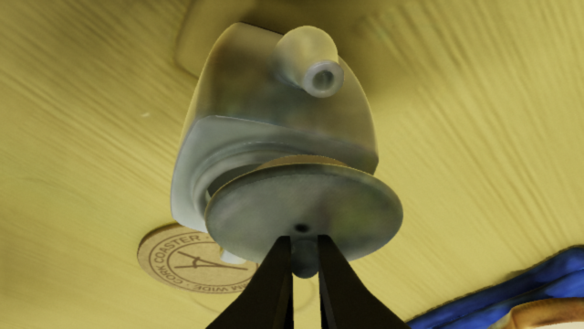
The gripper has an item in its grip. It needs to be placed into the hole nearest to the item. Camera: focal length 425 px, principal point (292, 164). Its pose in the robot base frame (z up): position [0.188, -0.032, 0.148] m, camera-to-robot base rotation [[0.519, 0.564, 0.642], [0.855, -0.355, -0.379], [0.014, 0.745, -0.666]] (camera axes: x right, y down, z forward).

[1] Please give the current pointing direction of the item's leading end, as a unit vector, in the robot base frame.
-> [-0.07, 0.05, -1.00]
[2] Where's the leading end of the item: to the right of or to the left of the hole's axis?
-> right
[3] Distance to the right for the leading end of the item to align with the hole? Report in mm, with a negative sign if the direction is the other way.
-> -10.8
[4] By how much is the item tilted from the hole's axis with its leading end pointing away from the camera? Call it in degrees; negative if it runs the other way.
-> -5
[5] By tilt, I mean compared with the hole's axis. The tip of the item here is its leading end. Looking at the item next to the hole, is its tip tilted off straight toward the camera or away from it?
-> Its tip is tilted off toward the camera.
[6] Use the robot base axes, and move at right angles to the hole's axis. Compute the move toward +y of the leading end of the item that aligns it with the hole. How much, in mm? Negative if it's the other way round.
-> -15.2
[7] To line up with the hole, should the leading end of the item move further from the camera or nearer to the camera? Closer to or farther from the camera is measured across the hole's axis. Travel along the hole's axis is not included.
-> further
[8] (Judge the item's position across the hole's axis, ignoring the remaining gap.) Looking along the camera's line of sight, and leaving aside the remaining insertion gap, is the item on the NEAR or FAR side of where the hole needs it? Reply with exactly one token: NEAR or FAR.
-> NEAR
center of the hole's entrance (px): (267, 206)
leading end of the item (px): (302, 191)
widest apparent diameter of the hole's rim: 128 px
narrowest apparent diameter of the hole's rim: 75 px
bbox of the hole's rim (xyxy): [203, 165, 331, 240]
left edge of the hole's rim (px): (204, 206)
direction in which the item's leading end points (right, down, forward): [-0.01, -0.80, 0.60]
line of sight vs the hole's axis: 54 deg
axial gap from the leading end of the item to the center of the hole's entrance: 2.8 mm
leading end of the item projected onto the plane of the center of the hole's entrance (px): (302, 184)
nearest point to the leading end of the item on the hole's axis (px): (267, 213)
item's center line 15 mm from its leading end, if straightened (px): (304, 234)
